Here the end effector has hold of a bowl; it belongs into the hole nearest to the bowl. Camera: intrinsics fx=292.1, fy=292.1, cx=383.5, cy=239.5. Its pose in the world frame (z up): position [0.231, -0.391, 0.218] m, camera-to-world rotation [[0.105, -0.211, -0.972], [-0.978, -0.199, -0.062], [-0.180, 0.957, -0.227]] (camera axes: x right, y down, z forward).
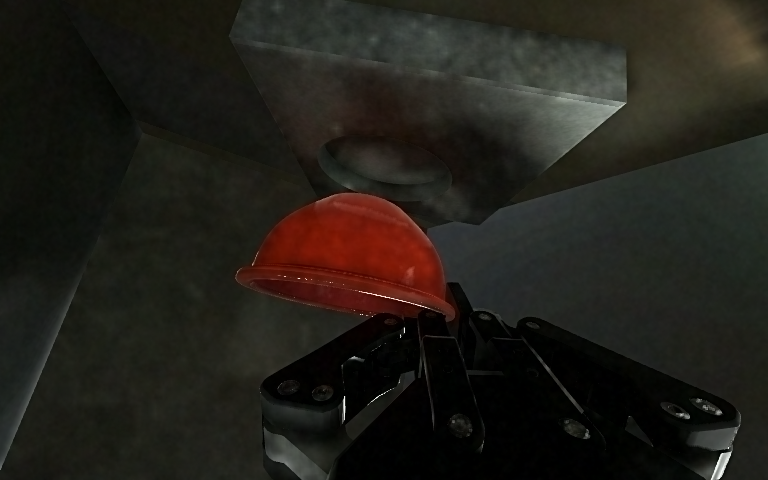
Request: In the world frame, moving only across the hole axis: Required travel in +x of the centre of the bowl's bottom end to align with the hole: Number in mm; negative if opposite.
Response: +0.9
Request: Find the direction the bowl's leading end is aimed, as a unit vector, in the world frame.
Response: [-0.10, 0.01, -0.99]
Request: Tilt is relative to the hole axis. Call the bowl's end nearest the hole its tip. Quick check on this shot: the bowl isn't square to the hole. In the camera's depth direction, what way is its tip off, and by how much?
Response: Away from the camera, 6°
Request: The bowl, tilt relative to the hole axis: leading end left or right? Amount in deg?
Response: 0°
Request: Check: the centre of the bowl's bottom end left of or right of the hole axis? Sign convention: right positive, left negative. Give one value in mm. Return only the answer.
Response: -6.3
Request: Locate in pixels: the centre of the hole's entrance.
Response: [384, 174]
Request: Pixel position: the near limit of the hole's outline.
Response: [393, 138]
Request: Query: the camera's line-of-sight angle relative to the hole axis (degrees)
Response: 65
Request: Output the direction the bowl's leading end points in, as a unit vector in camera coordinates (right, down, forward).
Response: [0.16, -0.93, 0.33]
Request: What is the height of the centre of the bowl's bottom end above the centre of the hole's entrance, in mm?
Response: 25.2
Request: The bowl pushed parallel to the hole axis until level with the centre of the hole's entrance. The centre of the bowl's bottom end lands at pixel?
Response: [373, 173]
